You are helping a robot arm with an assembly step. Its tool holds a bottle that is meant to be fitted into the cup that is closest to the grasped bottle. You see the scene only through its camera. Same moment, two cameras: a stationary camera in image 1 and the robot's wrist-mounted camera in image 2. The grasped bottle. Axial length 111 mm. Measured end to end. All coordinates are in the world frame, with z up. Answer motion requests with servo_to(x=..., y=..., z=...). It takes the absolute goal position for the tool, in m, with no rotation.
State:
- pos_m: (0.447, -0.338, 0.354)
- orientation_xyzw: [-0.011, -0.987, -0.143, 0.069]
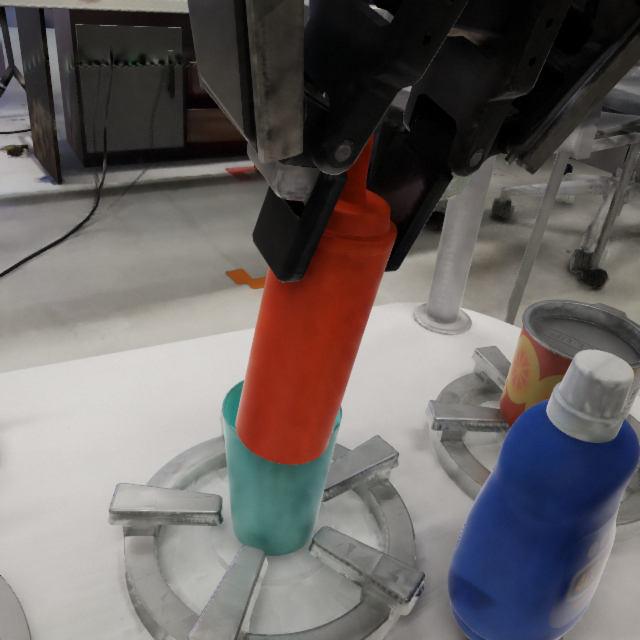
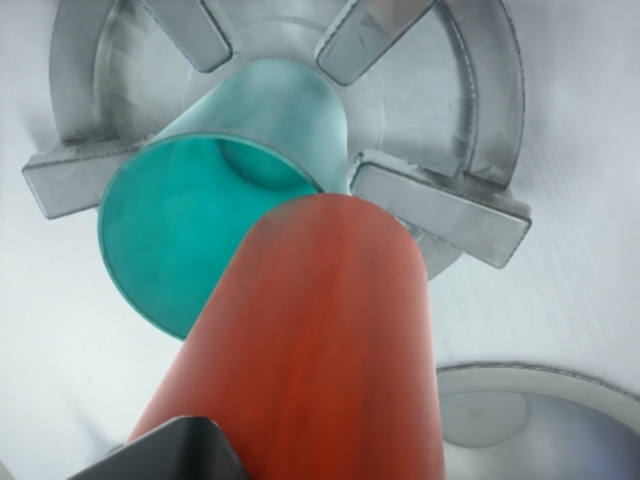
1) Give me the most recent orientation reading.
[-0.011, -0.987, -0.143, 0.069]
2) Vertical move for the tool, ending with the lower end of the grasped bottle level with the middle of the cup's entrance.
servo_to(x=0.447, y=-0.338, z=0.348)
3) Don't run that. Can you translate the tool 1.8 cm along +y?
servo_to(x=0.447, y=-0.320, z=0.354)
